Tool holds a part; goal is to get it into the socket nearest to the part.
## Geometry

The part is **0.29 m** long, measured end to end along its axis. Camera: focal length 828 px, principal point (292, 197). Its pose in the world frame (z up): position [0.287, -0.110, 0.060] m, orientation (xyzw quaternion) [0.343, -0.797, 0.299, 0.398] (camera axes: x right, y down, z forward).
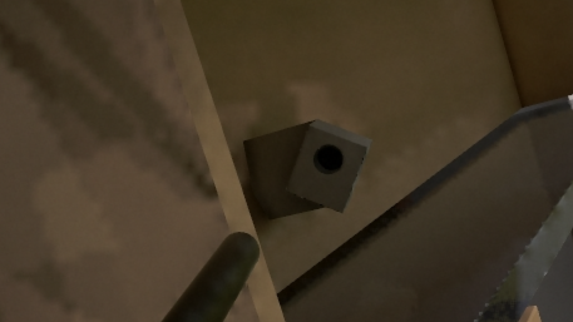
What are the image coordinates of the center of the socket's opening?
(328, 159)
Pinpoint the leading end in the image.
(240, 251)
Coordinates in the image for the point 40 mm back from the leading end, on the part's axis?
(203, 305)
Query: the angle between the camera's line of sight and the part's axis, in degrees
19 deg
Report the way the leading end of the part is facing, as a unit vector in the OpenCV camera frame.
[0.12, -0.21, 0.97]
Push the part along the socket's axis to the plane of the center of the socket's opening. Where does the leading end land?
(331, 153)
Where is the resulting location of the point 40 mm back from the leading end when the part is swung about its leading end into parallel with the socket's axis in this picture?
(193, 300)
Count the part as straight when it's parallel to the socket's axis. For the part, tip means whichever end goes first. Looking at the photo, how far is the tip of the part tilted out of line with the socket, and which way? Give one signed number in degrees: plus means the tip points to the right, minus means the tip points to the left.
-3°
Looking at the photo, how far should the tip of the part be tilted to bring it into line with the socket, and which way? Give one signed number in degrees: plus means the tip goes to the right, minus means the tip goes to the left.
3°
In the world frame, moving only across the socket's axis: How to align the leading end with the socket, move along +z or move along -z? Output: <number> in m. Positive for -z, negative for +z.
0.0023
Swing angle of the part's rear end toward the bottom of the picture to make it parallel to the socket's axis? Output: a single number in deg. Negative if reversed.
-1
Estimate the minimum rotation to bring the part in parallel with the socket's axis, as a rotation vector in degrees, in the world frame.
[-2, 1, -2]
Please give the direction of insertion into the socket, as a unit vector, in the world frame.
[-0.35, -0.89, -0.30]
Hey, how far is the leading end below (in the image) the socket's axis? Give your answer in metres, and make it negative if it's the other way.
-0.0027
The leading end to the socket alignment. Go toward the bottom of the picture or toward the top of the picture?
down
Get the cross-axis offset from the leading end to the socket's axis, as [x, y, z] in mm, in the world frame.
[-1.6, 1.4, -2.3]
